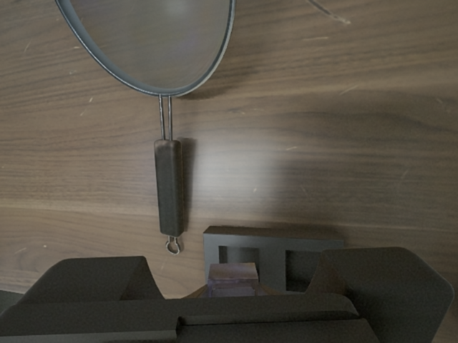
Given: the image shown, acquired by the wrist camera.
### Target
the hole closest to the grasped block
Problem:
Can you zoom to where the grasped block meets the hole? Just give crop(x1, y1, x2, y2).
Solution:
crop(180, 210, 300, 330)
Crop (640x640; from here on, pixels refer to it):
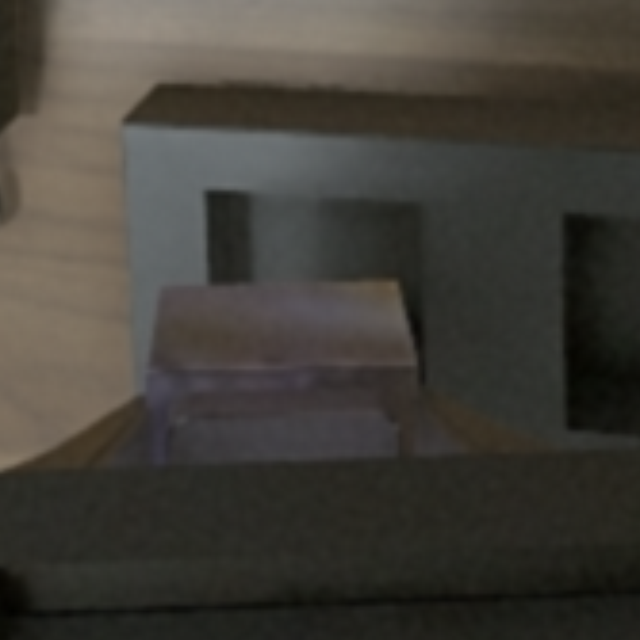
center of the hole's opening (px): (313, 300)
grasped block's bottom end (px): (280, 394)
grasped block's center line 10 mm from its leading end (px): (282, 443)
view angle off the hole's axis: 31°
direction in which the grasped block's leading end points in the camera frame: [-0.01, -0.10, 1.00]
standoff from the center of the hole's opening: 23.9 mm
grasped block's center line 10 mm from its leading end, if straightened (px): (263, 442)
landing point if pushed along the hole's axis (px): (313, 302)
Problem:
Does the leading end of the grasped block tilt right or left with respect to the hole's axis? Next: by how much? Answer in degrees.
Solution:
13° left
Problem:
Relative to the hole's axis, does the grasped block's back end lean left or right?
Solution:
right
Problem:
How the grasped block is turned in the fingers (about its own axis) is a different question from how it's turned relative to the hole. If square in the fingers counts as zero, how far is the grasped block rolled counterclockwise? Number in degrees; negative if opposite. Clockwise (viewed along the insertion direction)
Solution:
-1
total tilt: 14°
